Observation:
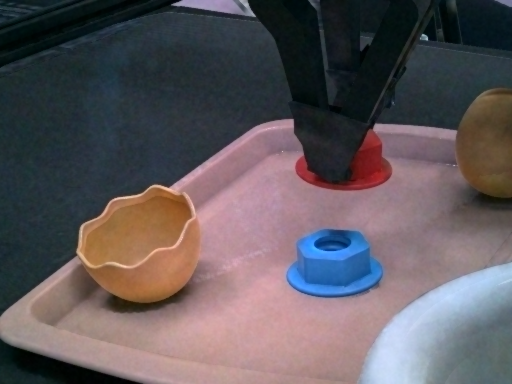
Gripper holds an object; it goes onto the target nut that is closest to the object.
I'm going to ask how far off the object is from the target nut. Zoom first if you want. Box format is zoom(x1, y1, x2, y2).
zoom(250, 110, 420, 280)
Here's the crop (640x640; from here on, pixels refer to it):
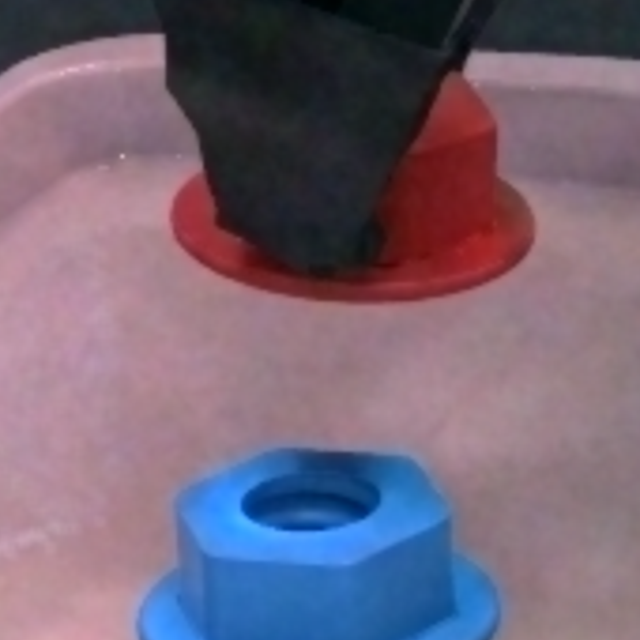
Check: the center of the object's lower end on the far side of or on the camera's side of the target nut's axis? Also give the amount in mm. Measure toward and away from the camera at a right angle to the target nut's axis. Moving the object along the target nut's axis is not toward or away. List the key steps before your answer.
Leading end at (352, 232), target nut at (310, 500)
Gap along the axis ≈ 21.8 mm
Pushed straight on, it lands at (364, 442)
Its miss has a component of 54.2 px away from the camera
Scale that way ≈ 4.44 px/mm
Offset = 54.2 / 4.44 = 12.2 mm
Answer: 12.2 mm to the far side
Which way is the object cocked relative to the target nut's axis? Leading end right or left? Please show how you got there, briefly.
Leading end at (352, 232)
10 mm back along its center line: (356, 134)
If it were straight, that would be at (346, 133)
The difference has a component of 10.0 px right
At about 10.75 px/mm, that's 10.0 / 10.75 = 0.9 mm
Its rear end leans asin(0.9 / 10) = 5° that way, so its leading end points left
Answer: left
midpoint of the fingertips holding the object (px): (345, 205)
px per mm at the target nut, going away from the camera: 4.5
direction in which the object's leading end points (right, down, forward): [-0.01, 0.91, 0.42]
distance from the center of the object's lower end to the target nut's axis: 13.3 mm
